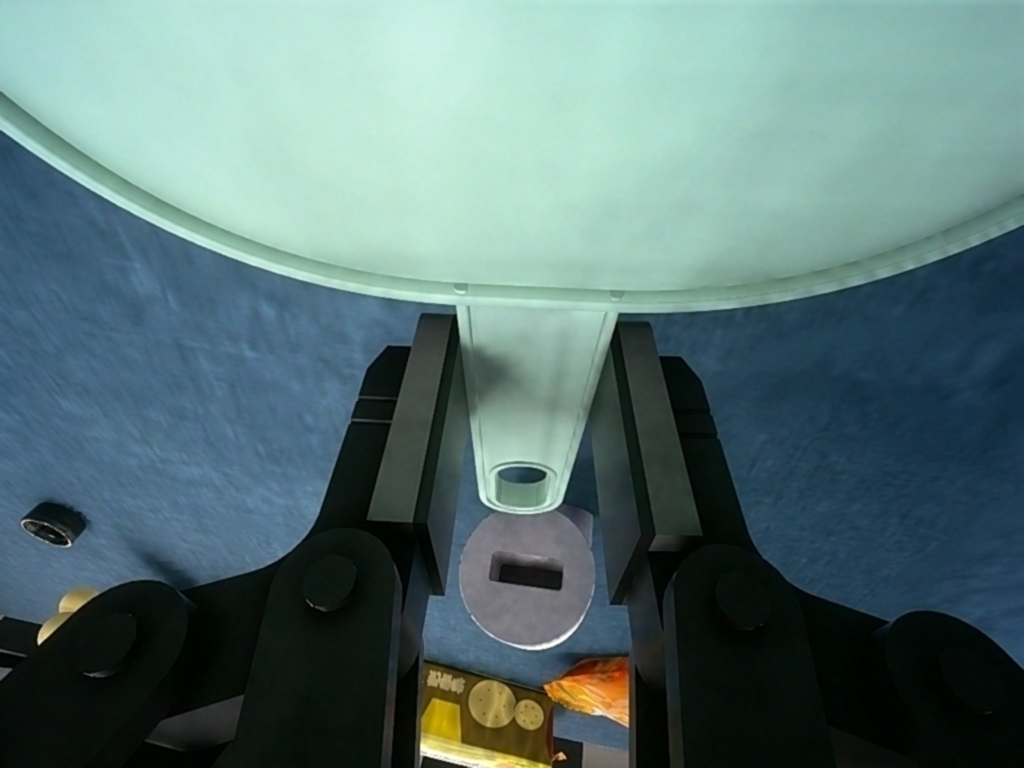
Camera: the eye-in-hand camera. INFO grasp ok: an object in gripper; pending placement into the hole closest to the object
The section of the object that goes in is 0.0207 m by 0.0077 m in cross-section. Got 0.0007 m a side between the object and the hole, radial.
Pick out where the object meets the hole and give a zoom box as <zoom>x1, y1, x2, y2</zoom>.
<zoom>390, 350, 700, 660</zoom>
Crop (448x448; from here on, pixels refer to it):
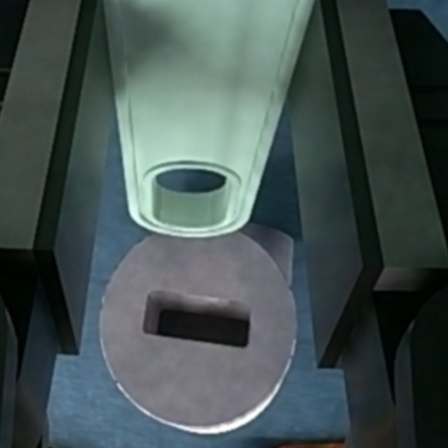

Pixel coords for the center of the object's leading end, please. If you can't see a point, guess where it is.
[188, 218]

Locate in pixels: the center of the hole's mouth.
[197, 317]

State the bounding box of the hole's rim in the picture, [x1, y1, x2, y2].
[141, 288, 251, 348]

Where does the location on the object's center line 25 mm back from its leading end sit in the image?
[193, 155]

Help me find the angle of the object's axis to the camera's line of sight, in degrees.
22

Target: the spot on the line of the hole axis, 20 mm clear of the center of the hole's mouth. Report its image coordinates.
[190, 301]

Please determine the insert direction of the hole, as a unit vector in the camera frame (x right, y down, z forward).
[0.08, 0.47, 0.88]

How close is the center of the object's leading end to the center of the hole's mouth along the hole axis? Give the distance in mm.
Unclear from nearly end-on: about 17 to 34 mm. A look from the side would help.

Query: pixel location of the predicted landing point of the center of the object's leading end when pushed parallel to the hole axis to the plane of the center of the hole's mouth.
[197, 256]

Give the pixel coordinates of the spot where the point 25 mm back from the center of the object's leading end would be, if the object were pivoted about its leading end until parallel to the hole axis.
[176, 173]

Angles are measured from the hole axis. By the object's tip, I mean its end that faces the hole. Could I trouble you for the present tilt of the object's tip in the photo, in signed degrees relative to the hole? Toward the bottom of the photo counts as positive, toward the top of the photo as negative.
+7°

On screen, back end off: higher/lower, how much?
Higher, 7°

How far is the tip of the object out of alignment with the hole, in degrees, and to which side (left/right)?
6 degrees, left

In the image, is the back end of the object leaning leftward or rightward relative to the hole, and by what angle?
Rightward, 6°

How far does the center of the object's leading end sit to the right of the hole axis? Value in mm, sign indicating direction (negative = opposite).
0.3

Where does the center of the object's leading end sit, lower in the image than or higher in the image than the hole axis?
Higher

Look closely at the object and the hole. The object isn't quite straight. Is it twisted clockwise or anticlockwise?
anticlockwise

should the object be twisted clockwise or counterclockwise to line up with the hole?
clockwise
